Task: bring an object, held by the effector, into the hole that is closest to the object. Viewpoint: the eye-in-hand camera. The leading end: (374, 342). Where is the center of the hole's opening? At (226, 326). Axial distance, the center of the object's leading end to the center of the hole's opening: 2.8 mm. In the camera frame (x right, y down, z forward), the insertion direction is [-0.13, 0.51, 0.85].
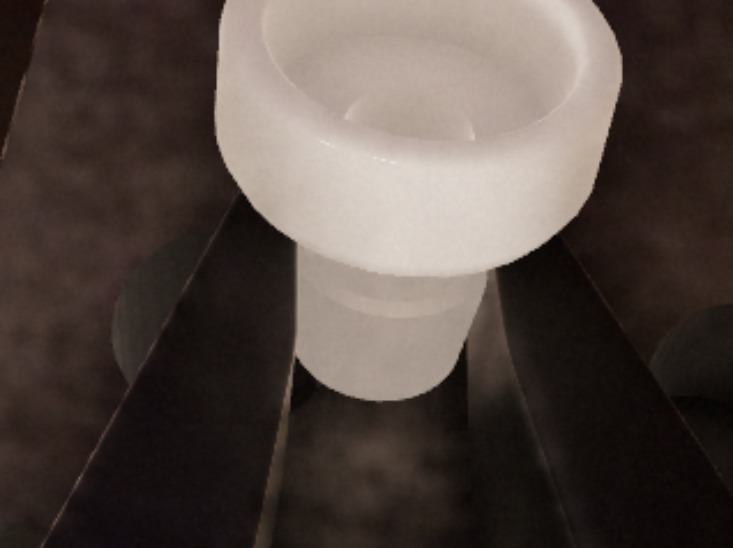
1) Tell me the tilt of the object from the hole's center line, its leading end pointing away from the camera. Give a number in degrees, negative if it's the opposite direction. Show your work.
If it were straight, the object would be seen about 27° from end-on
It's seen about 42° from end-on
Its tail end leans 42 - 27 = 15° away from the camera, so its leading end points toward the camera
So: -15
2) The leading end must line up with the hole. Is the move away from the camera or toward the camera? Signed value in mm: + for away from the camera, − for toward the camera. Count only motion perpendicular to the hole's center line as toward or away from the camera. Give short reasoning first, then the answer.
Leading end at (374, 342), hole at (226, 326)
Gap along the axis ≈ 2.8 mm
Pushed straight in, it lands at (371, 359)
Its miss has a component of 17.1 px toward the camera
Scale that way ≈ 12.21 px/mm
Offset = 17.1 / 12.21 = 1.4 mm
So: 1.4
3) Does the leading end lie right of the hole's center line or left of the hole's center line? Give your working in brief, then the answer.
Leading end at (374, 342), hole at (226, 326)
Gap along the axis ≈ 2.8 mm
Pushed straight in, it lands at (371, 359)
Its miss has a component of 147.7 px right
Scale that way ≈ 13.67 px/mm
Offset = 147.7 / 13.67 = 10.8 mm
So: right
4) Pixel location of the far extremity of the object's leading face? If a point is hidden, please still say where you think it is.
(379, 280)
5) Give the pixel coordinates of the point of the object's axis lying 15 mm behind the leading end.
(399, 190)
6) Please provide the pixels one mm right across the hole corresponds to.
13.7
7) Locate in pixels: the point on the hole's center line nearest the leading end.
(226, 309)
